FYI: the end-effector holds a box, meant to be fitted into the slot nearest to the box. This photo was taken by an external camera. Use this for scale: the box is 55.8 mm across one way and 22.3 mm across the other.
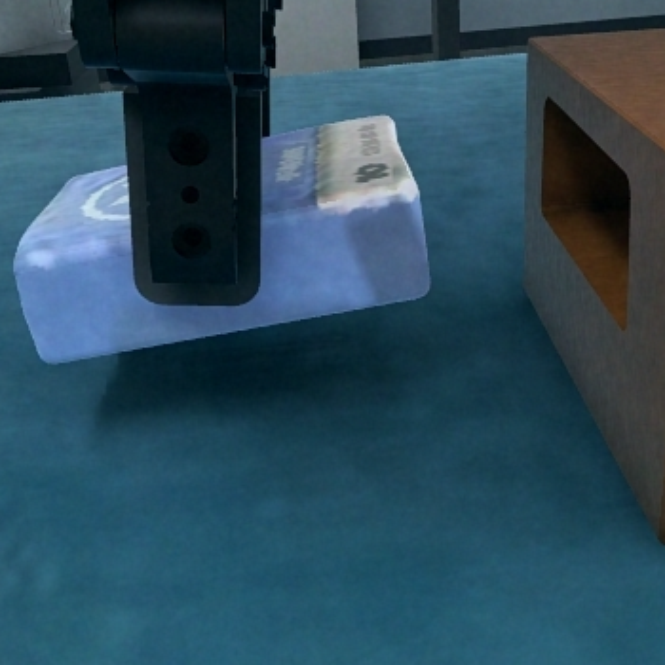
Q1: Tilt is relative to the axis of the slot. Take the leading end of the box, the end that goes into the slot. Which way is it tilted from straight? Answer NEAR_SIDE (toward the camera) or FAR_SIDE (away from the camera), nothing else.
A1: NEAR_SIDE
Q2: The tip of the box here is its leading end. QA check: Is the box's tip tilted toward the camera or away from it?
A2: The tip is tilted 3° toward the camera.
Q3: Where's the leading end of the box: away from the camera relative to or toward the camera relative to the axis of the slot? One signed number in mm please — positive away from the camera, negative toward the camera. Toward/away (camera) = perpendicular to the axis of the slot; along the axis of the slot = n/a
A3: 18.5
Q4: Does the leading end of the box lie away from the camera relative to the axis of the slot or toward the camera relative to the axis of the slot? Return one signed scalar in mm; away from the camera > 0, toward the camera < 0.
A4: 18.5
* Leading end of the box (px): [413, 193]
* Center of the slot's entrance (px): [579, 199]
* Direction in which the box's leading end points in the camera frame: [0.98, -0.19, -0.03]
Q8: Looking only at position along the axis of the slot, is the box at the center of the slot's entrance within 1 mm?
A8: No
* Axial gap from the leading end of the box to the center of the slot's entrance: 29.1 mm
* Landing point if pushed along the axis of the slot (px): [555, 183]
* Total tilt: 8°
